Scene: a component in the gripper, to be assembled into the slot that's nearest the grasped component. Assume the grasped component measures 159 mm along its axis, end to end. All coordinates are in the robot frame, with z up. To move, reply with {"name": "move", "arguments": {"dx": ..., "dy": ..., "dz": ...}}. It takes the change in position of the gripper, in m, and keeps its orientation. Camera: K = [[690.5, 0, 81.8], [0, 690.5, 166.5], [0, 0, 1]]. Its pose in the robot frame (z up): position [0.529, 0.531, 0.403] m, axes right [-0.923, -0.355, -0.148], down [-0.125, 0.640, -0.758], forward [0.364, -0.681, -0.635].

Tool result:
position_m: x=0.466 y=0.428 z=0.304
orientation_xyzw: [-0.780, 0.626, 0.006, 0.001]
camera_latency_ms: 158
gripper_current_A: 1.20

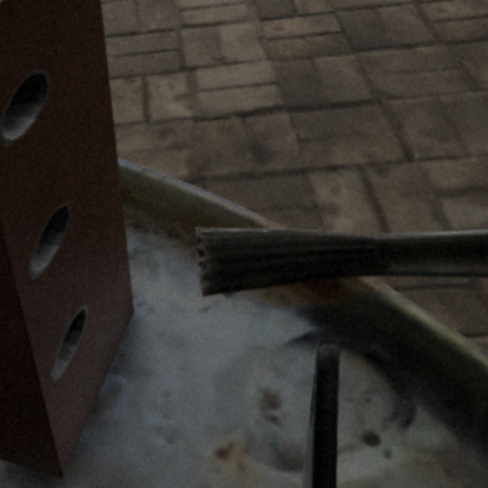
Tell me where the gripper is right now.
x=0.466 y=0.428 z=0.304

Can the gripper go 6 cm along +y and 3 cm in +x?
{"name": "move", "arguments": {"dx": 0.030, "dy": 0.060, "dz": 0.000}}

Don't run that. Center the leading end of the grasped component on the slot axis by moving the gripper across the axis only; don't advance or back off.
{"name": "move", "arguments": {"dx": 0.000, "dy": -0.001, "dz": -0.003}}
